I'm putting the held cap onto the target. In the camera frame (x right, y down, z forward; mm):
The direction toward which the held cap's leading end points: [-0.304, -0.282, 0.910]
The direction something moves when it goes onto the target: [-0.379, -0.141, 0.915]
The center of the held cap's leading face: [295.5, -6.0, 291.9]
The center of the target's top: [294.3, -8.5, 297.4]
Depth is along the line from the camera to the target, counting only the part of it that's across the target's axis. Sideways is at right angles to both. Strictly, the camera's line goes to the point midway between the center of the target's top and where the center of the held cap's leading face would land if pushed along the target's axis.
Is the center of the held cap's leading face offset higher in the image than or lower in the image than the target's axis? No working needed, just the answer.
lower
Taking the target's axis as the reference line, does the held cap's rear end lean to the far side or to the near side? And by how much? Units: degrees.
near side, 3.6°
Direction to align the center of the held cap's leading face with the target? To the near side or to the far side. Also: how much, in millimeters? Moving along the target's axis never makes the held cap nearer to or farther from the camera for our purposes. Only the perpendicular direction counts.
far side, 0.9 mm
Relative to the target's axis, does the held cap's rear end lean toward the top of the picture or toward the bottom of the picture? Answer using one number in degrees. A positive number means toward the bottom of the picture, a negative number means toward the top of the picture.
+8.4
